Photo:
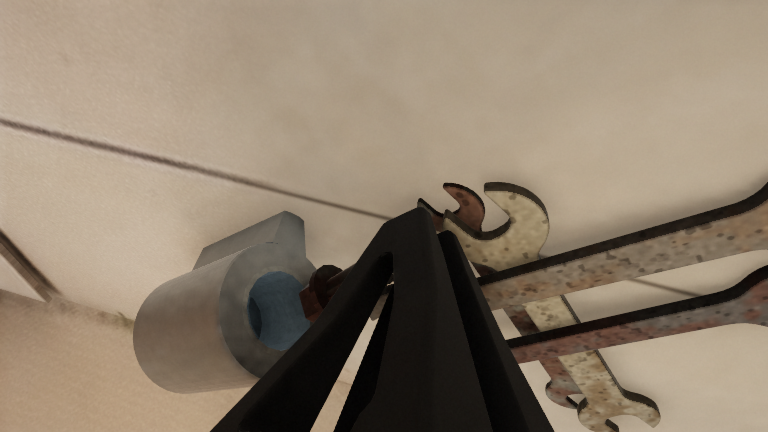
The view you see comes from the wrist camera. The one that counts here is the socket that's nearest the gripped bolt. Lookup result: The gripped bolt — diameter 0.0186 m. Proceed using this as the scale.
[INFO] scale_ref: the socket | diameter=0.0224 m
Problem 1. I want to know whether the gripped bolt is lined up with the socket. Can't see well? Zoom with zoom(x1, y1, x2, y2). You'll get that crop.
zoom(220, 210, 400, 390)
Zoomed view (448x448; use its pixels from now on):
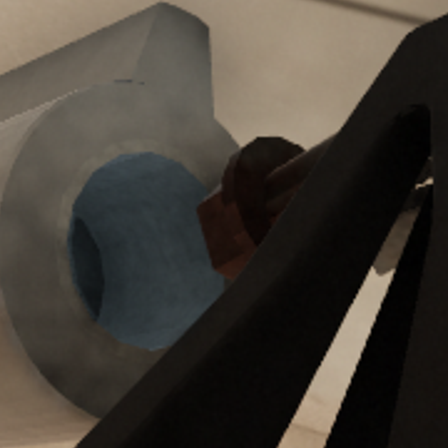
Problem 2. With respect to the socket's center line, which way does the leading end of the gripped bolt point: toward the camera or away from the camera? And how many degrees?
Toward, 5°
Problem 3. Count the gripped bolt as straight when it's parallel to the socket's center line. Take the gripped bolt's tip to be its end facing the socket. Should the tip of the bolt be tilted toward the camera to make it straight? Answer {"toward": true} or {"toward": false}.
{"toward": false}
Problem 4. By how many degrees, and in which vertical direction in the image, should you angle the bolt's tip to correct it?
12° up
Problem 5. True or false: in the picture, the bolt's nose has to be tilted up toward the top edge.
True
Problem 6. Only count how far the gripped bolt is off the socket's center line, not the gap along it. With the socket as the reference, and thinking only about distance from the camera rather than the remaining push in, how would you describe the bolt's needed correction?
Closer to the camera
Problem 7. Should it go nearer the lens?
Yes
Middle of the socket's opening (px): (151, 248)
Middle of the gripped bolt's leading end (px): (243, 237)
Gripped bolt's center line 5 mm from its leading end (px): (271, 221)
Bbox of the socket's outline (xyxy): [66, 151, 227, 350]
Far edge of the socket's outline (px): (224, 229)
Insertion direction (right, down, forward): [-0.75, 0.28, 0.59]
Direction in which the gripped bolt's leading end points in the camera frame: [-0.73, 0.48, 0.48]
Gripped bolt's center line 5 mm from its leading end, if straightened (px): (271, 230)
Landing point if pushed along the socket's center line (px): (229, 241)
